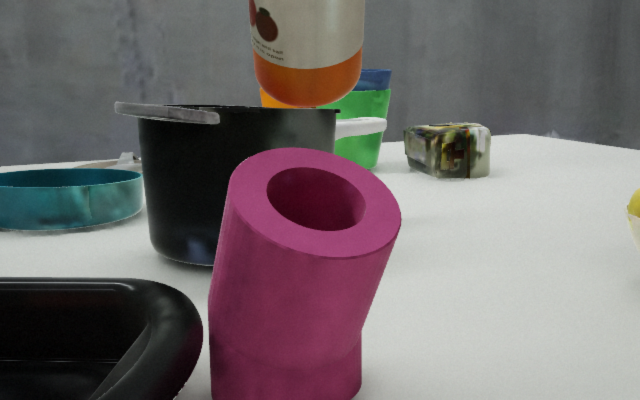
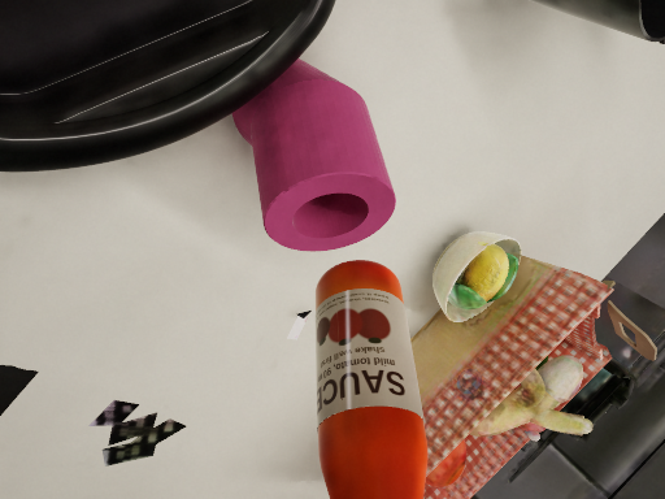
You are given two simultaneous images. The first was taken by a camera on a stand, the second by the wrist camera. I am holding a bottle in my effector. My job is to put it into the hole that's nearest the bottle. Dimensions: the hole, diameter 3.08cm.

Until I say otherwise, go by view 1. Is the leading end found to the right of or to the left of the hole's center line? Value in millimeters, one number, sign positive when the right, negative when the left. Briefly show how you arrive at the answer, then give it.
Leading end at (308, 85), hole at (316, 197)
Gap along the axis ≈ 34.3 mm
Pushed straight in, it lands at (284, 183)
Its miss has a component of 34.7 px to the left
Scale that way ≈ 3.3 px/mm
Offset = 34.7 / 3.3 = 10.5 mm
=> -10.5

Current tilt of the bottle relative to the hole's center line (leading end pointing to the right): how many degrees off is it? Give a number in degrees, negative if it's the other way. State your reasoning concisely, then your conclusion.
Leading end at (308, 85)
20 mm back along its center line: (306, 20)
If it were straight, that would be at (324, 18)
The difference has a component of 16.4 px to the left
At about 3.87 px/mm, that's 16.4 / 3.87 = 4.2 mm
Its rear end leans asin(4.2 / 20) = 12° that way, so its leading end points to the right
=> 12

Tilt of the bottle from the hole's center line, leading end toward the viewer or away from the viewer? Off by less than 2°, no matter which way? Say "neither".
away

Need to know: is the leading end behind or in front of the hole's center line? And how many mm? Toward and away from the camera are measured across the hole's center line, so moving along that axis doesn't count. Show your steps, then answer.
View 1: leading end at (308, 85), hole at (316, 197)
View 2: leading end at (356, 280), hole at (330, 217)
Let g be the gap along the axis, d the offset away from view 1's camera, and s the offset to the right in view 1
s ≈ -10.5 mm
In view 1 it looks 29.3 mm out along the axis: 0.81 g + 0.59 d + 0.02 s = 29.3
In view 2 it looks 3.9 mm across the axis (right is positive): 1.0 d - 0.08 s = 3.9
Solving: g = 34.2 mm, d = 3.1 mm
=> behind, 3.1 mm
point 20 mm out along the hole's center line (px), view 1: (332, 142)
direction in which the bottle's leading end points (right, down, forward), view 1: [0.01, 0.73, 0.69]
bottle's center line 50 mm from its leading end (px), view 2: (369, 423)
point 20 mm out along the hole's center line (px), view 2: (340, 260)
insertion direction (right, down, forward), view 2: [-0.19, -0.85, 0.49]
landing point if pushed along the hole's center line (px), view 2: (337, 200)

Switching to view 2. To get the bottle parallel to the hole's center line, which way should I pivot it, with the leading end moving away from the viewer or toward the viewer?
toward

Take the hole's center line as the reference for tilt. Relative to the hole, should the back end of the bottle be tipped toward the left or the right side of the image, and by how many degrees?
Toward the right side, 7 degrees

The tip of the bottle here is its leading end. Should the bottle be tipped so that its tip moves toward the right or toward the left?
Its tip should move toward the left.
